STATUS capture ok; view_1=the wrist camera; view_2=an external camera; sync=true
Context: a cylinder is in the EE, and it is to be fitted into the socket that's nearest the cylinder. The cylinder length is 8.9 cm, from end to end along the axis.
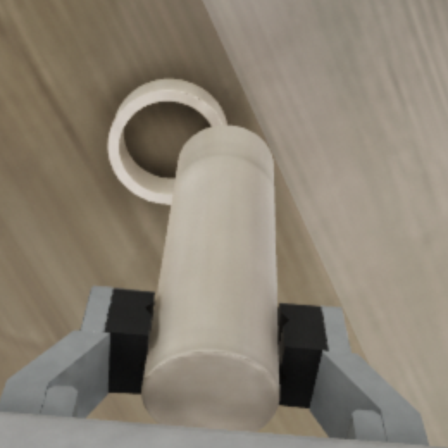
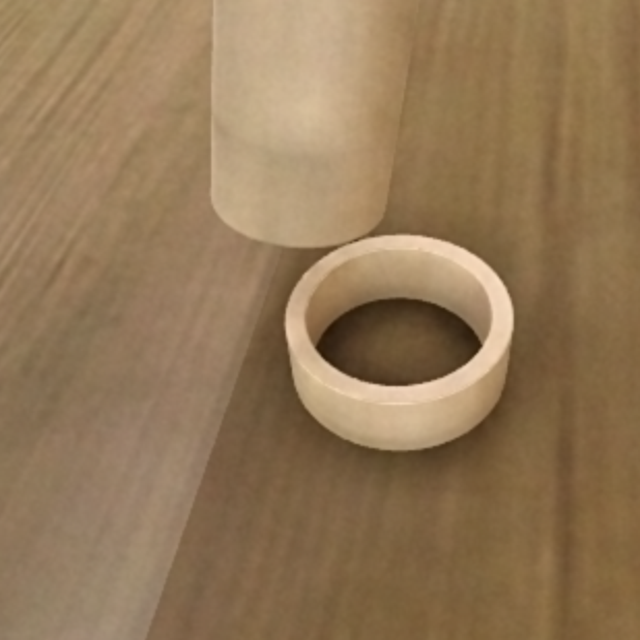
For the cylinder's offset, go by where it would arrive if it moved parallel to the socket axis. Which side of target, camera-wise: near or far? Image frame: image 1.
Near.
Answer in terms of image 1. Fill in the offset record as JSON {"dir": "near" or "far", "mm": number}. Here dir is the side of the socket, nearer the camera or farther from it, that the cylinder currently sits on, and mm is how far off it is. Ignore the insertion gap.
{"dir": "near", "mm": 3.5}
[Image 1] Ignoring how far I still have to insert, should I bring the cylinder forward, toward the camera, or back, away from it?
I should bring it back.
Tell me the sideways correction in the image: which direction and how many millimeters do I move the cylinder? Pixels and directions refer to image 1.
Left, 18.7 mm
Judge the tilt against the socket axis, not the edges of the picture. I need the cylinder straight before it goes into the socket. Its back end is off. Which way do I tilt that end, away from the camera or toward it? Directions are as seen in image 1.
Toward the camera.
